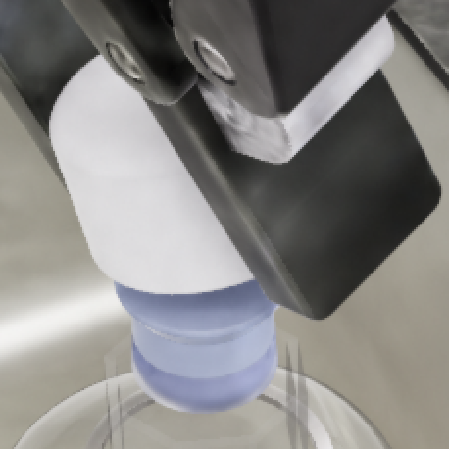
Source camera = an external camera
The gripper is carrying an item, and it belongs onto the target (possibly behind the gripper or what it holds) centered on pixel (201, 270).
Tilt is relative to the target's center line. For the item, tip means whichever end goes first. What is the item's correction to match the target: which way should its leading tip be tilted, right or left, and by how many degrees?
Left, 14.5 degrees

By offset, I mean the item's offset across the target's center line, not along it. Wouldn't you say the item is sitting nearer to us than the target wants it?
No

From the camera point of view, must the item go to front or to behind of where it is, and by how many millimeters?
To front, 3.6 mm

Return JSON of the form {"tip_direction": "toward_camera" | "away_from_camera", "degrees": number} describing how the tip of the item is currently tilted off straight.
{"tip_direction": "toward_camera", "degrees": 7.6}
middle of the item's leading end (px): [221, 209]
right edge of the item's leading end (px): [354, 176]
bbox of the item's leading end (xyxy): [90, 129, 354, 295]
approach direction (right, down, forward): [-0.01, 0.72, 0.69]
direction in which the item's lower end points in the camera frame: [0.25, 0.77, 0.59]
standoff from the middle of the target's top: 6.3 mm
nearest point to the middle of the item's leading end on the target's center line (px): [200, 230]
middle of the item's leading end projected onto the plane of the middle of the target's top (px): [223, 249]
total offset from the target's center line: 4.5 mm
